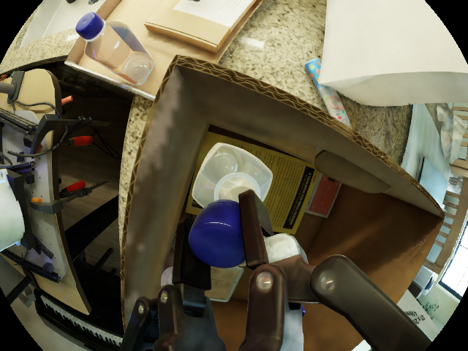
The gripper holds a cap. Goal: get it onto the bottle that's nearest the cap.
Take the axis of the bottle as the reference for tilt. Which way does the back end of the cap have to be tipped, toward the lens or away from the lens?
Toward the lens

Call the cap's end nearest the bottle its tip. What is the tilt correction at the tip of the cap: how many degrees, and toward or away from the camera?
4° away from the camera

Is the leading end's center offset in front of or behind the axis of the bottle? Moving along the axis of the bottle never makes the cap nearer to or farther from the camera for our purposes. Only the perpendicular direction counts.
behind

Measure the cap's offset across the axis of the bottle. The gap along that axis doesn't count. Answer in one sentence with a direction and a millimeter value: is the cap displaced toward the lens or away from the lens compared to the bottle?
It is displaced 2.9 mm away from the lens.

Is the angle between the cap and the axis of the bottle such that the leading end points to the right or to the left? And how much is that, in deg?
17° right

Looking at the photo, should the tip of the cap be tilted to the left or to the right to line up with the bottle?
To the left.
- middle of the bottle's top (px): (241, 204)
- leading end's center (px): (226, 222)
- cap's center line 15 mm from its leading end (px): (220, 239)
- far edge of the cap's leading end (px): (234, 243)
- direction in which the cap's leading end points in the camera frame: [0.15, -0.32, 0.93]
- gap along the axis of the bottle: 12.0 mm
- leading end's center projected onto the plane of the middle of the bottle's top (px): (225, 214)
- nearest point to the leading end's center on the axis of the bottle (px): (244, 212)
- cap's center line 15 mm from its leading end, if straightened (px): (229, 236)
